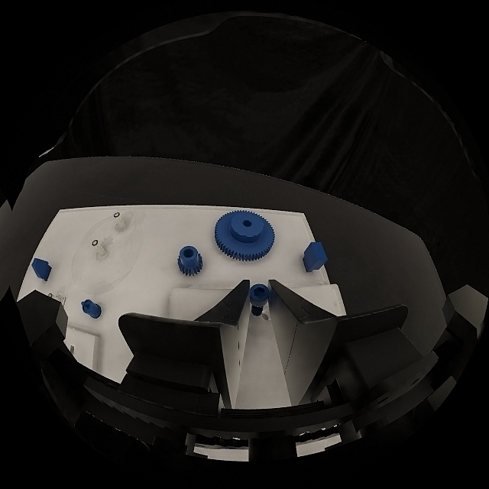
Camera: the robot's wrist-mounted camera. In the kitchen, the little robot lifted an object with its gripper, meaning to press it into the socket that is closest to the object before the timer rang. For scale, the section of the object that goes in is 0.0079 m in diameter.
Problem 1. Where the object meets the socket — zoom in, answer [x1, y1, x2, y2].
[220, 260, 320, 360]
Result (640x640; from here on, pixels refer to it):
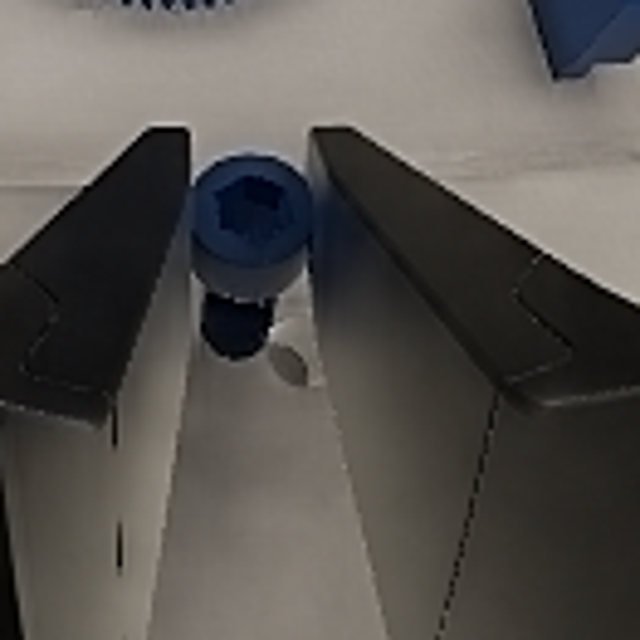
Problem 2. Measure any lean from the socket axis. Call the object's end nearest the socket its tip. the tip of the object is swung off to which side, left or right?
right
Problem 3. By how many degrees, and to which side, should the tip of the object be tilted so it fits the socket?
9° to the left
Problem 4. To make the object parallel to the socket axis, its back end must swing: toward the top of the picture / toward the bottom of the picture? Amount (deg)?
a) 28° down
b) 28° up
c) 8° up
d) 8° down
d
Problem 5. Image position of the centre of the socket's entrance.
(304, 350)
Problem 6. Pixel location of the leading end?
(235, 328)
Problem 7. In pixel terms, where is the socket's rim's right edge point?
(340, 350)
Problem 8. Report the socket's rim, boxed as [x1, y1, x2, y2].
[268, 315, 340, 386]
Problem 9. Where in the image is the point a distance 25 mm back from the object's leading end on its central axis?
(250, 221)
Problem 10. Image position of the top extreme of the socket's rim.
(302, 315)
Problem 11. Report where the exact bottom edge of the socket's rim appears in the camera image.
(306, 386)
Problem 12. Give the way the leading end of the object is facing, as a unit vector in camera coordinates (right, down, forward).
[0.00, 0.72, 0.70]
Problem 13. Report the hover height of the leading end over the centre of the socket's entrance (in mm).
6 mm
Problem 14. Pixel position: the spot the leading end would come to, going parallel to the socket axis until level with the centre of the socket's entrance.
(224, 341)
